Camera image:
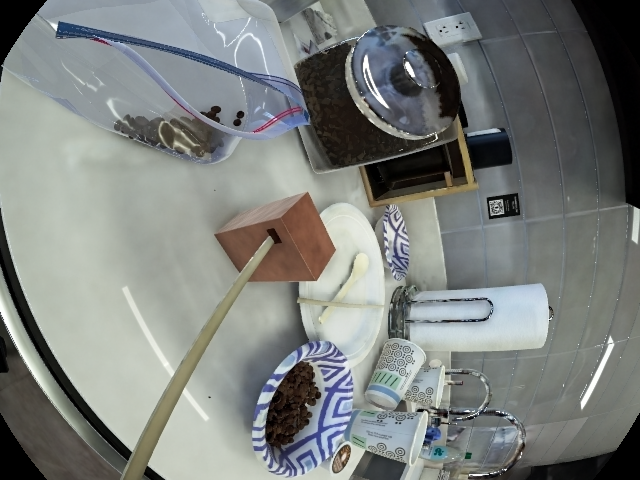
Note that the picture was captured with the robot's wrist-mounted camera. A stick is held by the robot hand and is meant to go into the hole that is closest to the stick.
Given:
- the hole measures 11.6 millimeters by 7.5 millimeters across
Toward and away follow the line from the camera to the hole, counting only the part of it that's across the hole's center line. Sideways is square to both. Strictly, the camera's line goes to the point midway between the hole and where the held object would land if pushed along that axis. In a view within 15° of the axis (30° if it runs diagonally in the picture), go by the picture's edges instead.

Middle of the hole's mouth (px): [274, 236]
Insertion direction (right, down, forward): [0.42, -0.57, 0.71]
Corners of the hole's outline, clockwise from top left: [266, 229], [274, 227], [282, 242], [274, 244]
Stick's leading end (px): [271, 239]
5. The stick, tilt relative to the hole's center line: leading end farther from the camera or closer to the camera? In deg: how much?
19° farther
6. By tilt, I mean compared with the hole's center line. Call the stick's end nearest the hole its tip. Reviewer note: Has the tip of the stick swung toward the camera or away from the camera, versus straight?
The tip has swung 19° away from the camera.
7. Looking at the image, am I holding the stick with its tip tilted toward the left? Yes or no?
Yes
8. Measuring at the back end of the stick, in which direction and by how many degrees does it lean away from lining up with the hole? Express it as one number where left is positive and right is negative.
-6°
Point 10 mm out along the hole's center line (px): [265, 245]
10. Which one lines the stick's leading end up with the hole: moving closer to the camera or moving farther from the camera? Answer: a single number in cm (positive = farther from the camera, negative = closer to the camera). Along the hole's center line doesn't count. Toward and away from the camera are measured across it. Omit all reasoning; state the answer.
-0.1
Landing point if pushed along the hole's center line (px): [273, 236]
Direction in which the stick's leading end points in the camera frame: [0.13, -0.46, 0.88]
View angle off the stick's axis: 33°
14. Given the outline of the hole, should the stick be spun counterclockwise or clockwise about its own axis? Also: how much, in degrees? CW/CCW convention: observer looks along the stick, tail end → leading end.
Can't tell exactly from this view: somewhere between 30° clockwise and 10° counterclockwise. A closer look or another angle would help.
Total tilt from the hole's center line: 20°
